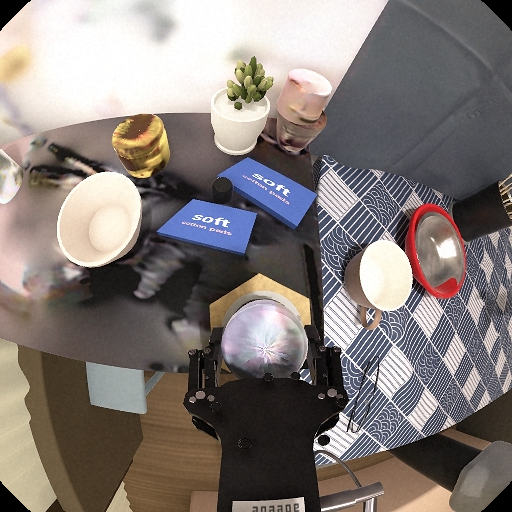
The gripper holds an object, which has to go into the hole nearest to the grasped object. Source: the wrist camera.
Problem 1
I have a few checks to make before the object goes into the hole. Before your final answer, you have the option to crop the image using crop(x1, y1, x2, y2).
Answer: crop(210, 280, 330, 400)
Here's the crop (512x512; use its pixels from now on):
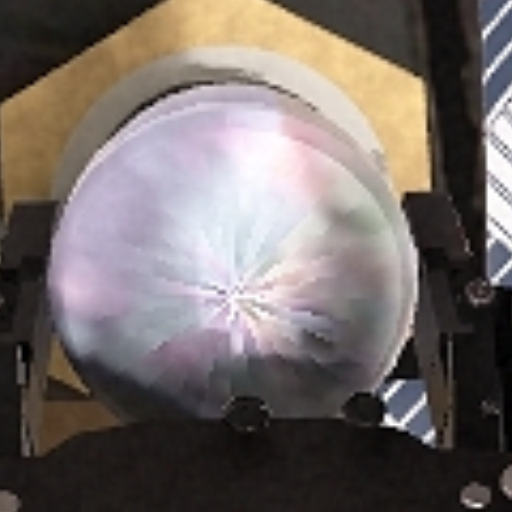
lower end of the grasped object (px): (230, 226)
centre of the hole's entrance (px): (227, 221)
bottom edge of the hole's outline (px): (227, 362)
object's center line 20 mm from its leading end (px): (231, 250)
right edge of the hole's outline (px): (367, 216)
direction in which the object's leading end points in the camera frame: [0.02, 0.10, 0.99]

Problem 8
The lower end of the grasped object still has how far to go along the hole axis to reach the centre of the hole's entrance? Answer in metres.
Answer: Hard to tell when looking along the axis: about 0.0000 to 0.0170 m. A look from the side would help.
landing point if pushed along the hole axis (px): (224, 223)
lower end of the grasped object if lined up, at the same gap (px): (233, 224)
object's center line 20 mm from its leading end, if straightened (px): (250, 237)

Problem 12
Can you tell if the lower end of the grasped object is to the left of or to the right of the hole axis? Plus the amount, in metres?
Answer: left, 0.0007 m

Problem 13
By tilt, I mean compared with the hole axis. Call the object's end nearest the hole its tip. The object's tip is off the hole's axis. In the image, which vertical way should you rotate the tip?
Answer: Down

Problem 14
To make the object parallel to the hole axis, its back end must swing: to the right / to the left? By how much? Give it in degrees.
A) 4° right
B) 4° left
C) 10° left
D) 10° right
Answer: D

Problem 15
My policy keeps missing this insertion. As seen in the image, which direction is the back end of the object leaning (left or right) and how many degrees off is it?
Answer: Left, 10 degrees
